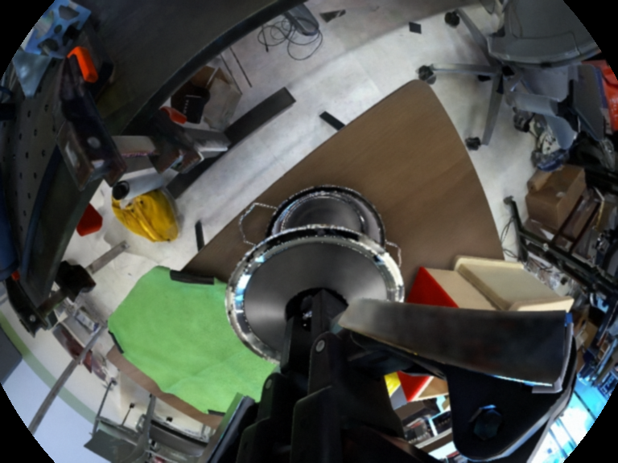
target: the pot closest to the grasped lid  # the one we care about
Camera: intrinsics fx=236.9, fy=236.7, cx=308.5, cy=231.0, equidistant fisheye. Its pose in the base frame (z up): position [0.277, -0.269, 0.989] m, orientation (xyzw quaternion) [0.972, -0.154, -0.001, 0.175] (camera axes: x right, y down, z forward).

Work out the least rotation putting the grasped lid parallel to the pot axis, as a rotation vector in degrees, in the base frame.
[1, -1, 0]
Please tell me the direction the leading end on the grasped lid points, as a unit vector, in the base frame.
[-0.01, -0.02, -1.00]
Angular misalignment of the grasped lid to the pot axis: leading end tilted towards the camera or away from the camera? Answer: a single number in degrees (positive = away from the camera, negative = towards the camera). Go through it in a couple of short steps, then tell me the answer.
If it were straight, the grasped lid would be seen about 39° from end-on
It's seen about 38° from end-on
Its back end leans 39 - 38 = 1° towards the camera, so its leading end points away from the camera
Final answer: 1
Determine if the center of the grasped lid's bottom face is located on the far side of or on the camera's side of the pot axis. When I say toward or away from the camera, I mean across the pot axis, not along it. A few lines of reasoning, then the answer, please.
Leading end at (316, 310), pot at (327, 247)
Gap along the axis ≈ 69.2 mm
Pushed straight on, it lands at (309, 255)
Its miss has a component of 4.1 px away from the camera
Scale that way ≈ 1.13 px/mm
Offset = 4.1 / 1.13 = 3.6 mm
Final answer: Far side
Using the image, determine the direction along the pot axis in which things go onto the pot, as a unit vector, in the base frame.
[0.00, 0.00, -1.00]
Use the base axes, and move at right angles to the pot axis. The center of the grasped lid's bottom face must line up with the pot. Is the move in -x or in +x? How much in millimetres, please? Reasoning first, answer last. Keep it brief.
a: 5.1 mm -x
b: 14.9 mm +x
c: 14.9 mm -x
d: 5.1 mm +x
Move right ≈ 14.7 mm, along [0.99, -0.10, 0.00]
Move away from the camera ≈ -3.6 mm, along [-0.10, -0.99, 0.00]
x: 14.7 × 0.99 + -3.6 × -0.1 = 14.9 mm
Final answer: b
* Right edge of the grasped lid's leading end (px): (391, 292)
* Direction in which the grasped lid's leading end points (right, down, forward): [-0.05, -0.32, 0.94]
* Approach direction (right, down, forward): [-0.05, -0.34, 0.94]
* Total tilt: 1°
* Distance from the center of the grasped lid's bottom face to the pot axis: 15.1 mm
